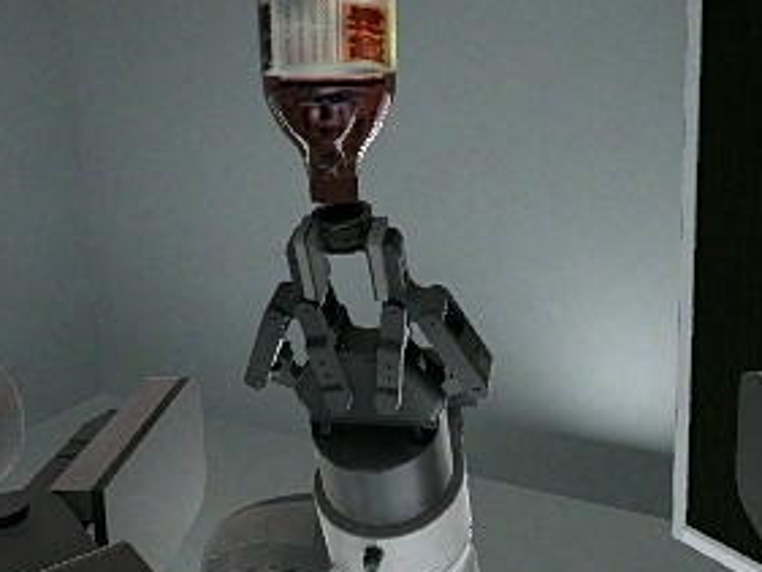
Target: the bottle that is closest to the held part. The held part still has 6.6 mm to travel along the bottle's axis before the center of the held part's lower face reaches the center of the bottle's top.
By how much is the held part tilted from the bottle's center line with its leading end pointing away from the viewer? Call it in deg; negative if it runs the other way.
-12
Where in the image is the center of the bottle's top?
(334, 199)
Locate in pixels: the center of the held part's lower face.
(341, 211)
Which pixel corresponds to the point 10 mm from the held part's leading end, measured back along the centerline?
(343, 230)
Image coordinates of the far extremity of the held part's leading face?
(340, 199)
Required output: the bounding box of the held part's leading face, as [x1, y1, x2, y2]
[310, 199, 372, 225]
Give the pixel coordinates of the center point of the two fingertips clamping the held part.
(343, 236)
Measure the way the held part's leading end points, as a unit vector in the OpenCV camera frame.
[-0.07, -0.92, -0.38]
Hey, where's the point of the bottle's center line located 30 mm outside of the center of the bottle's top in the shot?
(336, 260)
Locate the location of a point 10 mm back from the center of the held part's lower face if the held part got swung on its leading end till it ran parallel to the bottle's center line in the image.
(342, 232)
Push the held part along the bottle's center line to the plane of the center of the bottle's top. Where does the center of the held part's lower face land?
(340, 198)
